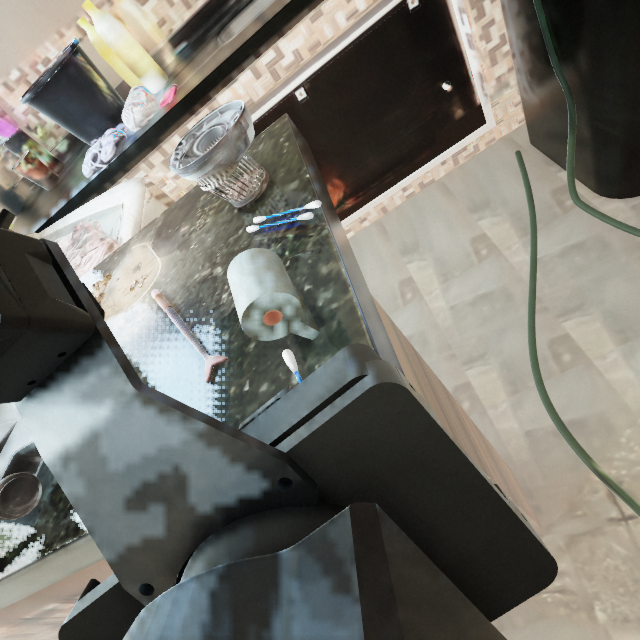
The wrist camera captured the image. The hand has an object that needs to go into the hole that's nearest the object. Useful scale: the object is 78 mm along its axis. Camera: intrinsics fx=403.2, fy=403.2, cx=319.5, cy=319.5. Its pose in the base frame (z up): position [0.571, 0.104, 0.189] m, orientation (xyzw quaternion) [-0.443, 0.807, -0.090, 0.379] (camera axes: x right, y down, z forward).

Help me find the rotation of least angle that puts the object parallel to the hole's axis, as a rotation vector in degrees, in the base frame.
[0, 2, -3]

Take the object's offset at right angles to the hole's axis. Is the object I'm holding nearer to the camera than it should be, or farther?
It's nearer than it should be.

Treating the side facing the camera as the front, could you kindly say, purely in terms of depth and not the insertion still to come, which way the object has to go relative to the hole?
Toward the back

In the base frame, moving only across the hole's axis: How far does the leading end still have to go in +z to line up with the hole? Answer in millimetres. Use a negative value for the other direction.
-1.5

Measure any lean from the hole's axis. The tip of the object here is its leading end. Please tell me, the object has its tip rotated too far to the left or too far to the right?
Too far to the left.

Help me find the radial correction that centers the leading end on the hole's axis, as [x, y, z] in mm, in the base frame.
[0.0, 1.0, -1.5]

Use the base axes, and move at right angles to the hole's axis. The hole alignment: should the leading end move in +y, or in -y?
+y

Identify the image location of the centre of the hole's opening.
[272, 317]

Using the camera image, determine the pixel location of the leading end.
[285, 350]

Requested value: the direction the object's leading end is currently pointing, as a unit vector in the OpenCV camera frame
[-0.39, -0.63, 0.67]

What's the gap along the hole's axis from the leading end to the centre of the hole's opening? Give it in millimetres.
29.7 mm

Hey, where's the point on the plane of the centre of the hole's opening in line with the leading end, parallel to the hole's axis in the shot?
[272, 315]
